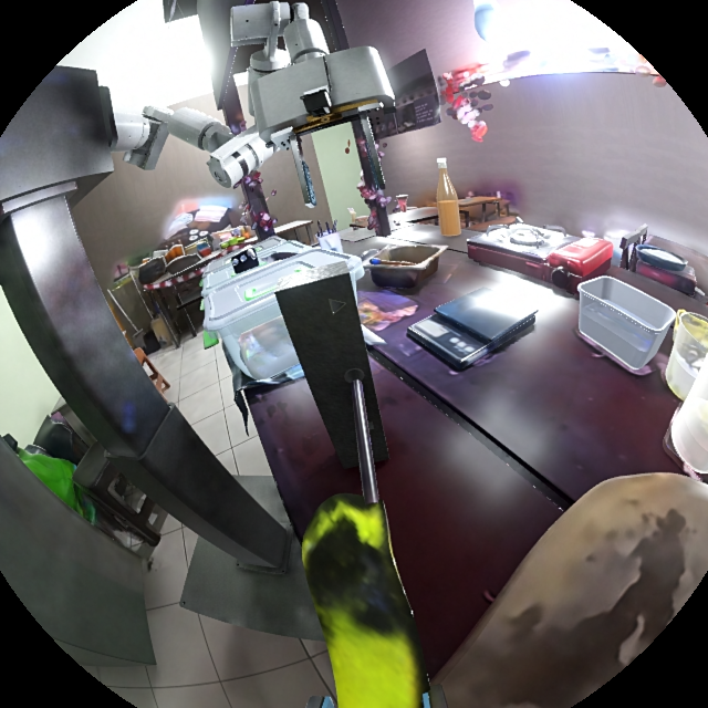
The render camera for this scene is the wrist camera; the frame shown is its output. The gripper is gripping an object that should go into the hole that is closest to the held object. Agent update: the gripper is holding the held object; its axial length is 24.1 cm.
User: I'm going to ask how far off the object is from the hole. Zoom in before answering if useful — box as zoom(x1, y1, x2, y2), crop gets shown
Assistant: zoom(290, 320, 410, 440)
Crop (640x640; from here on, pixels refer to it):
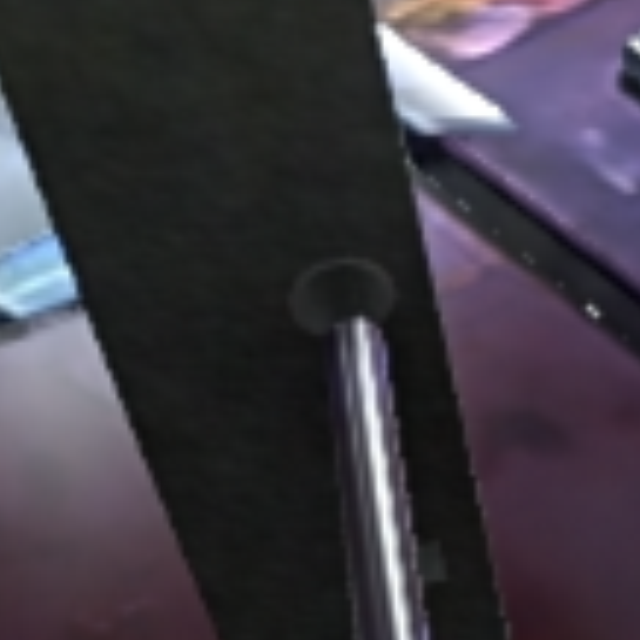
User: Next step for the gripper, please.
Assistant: Swing the object's back end 4° closer to the camera, pivoting on its leading end. Shift the object 2.0 mm closer to the camera. Then push it straight in.
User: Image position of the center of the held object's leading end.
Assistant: (352, 340)
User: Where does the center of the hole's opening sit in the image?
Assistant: (342, 299)
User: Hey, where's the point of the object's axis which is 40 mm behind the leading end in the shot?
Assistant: (393, 572)
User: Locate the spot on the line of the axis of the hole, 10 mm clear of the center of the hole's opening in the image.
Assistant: (352, 344)
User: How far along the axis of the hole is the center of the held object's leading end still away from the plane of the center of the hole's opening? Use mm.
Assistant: 6.7 mm
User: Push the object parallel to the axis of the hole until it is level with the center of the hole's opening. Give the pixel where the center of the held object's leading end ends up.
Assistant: (346, 310)
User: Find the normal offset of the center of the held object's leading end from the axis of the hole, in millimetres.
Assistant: 2.1 mm
